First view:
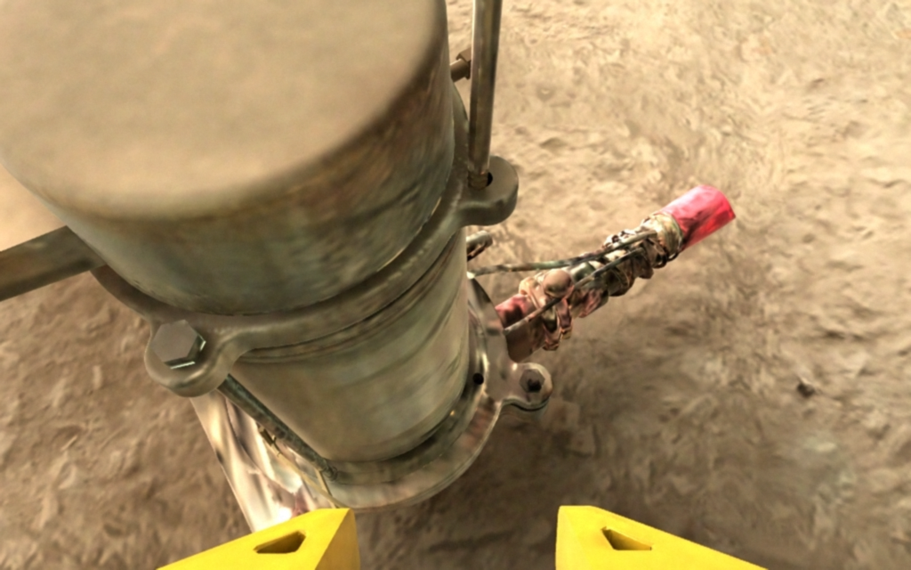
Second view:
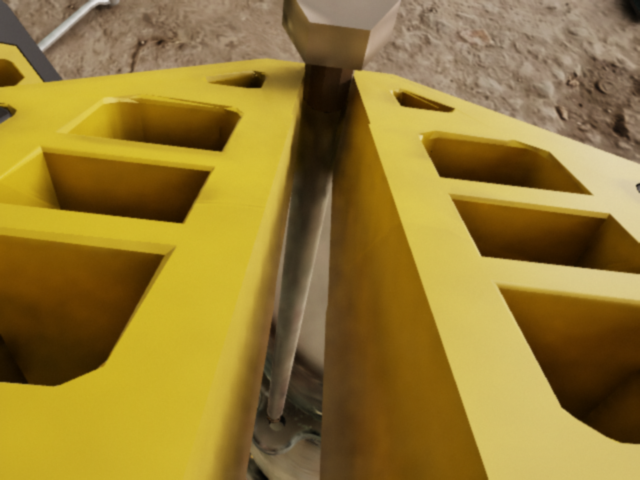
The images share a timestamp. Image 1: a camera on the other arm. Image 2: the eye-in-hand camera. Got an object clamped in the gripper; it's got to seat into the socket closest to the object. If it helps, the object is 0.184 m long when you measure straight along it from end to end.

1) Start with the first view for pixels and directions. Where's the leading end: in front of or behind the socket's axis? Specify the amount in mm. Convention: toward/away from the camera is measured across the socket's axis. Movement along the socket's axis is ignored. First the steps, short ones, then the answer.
The first view: leading end at (477, 184), socket at (481, 178)
The second view: leading end at (274, 416), socket at (277, 422)
Let g be the gap along the axis, d the offset away from the first view's camera, and s the offset to the right in the first view
s ≈ -1.2 mm
In the first view it looks -1.4 mm out along the axis: 0.59 g + 0.81 d + 0.01 s = -1.4
In the second view it looks -1.5 mm across the axis (right is positive): 0.93 d - 0.37 s = -1.5
Solving: g = 0.5 mm, d = -2.1 mm
Answer: 2.1 mm in front
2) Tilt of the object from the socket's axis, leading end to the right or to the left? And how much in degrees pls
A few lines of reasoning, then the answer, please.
Leading end at (477, 184)
50 mm back along its center line: (486, 24)
If it were straight, that would be at (477, 29)
The difference has a component of 9.0 px to the right
At about 5.22 px/mm, that's 9.0 / 5.22 = 1.7 mm
Its top leans asin(1.7 / 50) = 2° that way, so its leading end points to the left
Answer: 2° left
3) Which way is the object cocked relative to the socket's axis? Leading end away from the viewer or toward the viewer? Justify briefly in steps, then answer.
If it were straight, the object would be seen about 36° from end-on
It's seen about 37° from end-on
Its top leans 37 - 36 = 1° away from the viewer, so its leading end points toward the viewer
Answer: Toward
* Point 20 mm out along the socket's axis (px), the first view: (482, 127)
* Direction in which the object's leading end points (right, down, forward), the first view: [-0.01, 0.47, 0.88]
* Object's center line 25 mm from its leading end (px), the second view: (276, 399)
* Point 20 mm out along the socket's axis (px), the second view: (279, 407)
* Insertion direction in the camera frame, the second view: [-0.09, 0.50, 0.86]
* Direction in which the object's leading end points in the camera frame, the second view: [-0.10, 0.47, 0.88]
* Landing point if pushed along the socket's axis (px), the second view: (273, 416)
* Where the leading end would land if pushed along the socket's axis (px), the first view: (477, 185)
